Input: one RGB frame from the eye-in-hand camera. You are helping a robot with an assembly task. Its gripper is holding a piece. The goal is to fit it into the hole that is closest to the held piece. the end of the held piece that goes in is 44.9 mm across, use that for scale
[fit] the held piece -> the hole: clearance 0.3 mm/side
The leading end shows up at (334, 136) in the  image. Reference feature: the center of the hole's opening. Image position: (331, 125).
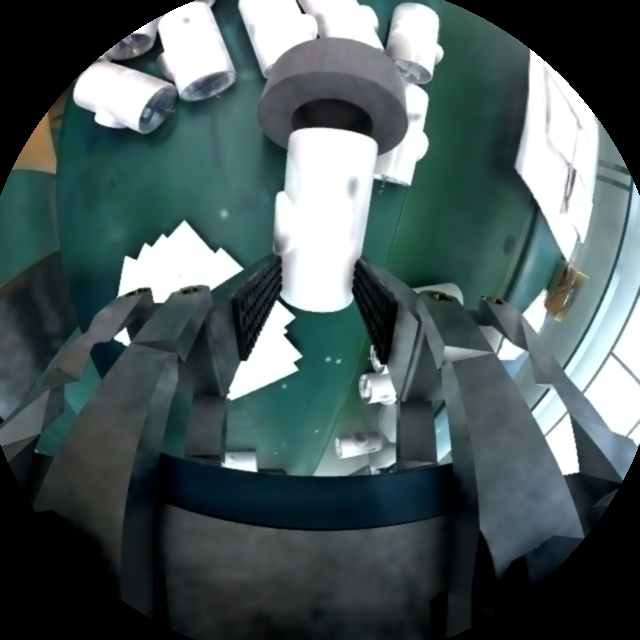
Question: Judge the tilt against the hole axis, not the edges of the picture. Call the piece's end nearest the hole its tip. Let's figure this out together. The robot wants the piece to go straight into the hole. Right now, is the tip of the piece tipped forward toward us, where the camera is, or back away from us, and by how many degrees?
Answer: Forward toward us, 27 degrees.
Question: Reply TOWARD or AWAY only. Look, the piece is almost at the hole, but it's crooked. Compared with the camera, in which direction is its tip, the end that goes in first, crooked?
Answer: TOWARD
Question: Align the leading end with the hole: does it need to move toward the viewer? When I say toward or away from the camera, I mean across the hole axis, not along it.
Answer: no
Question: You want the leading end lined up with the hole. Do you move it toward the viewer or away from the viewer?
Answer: away
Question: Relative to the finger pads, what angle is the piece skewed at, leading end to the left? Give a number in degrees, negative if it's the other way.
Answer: -4
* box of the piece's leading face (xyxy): [291, 126, 377, 144]
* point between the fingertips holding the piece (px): (317, 273)
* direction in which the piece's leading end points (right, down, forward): [0.10, -0.83, -0.55]
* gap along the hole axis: 14.5 mm
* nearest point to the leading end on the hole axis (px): (329, 144)
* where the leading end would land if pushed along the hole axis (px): (336, 117)
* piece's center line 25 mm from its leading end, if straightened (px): (330, 175)
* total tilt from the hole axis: 27 degrees
